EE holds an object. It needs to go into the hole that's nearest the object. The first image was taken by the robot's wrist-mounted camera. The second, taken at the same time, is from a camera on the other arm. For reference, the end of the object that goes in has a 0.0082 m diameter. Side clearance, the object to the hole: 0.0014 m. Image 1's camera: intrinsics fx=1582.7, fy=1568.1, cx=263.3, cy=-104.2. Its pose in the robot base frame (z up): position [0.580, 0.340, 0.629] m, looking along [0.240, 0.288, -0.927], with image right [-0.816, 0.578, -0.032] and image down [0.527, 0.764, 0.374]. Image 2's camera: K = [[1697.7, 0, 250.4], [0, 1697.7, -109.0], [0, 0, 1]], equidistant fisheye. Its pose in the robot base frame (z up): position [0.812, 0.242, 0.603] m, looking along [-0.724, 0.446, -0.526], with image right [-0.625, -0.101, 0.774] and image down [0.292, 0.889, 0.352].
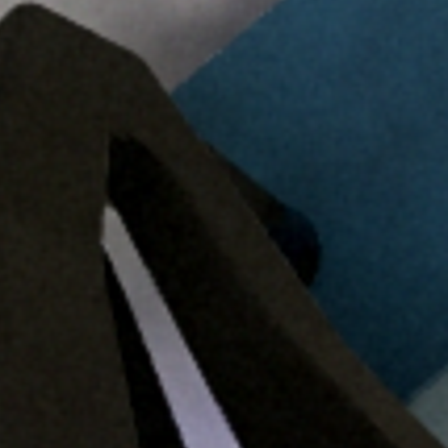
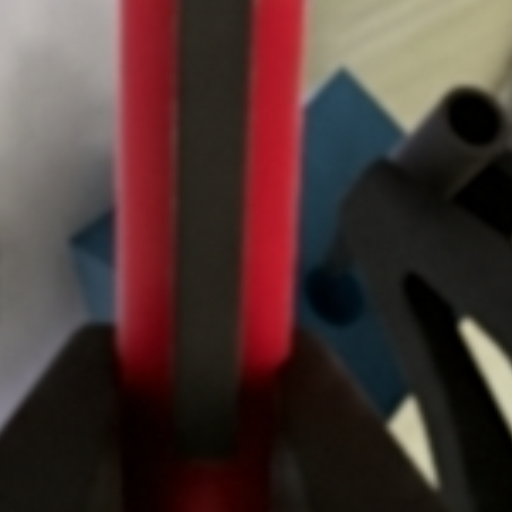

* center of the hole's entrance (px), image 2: (334, 294)
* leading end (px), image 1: (273, 214)
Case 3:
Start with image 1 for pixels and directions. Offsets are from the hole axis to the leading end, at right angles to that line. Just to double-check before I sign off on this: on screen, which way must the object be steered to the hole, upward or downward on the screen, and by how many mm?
Downward, 3.9 mm
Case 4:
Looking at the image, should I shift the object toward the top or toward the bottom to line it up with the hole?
Shift it toward the bottom of the image.
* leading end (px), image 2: (328, 268)
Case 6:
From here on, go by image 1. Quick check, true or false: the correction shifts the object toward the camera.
True
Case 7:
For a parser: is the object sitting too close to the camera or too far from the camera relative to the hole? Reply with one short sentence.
It is too far from the camera.
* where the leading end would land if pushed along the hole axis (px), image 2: (327, 269)
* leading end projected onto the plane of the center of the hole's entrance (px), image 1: (275, 215)
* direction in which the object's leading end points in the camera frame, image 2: [-0.33, 0.56, 0.76]
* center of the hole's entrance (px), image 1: (270, 259)
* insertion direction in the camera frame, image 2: [-0.52, 0.54, 0.66]
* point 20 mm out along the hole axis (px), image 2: (409, 243)
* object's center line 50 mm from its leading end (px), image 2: (466, 125)
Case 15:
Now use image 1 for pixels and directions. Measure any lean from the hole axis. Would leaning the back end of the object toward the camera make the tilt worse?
No
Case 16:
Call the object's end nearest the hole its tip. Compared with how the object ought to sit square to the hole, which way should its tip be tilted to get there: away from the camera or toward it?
Away from the camera
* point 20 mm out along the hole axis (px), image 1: (157, 202)
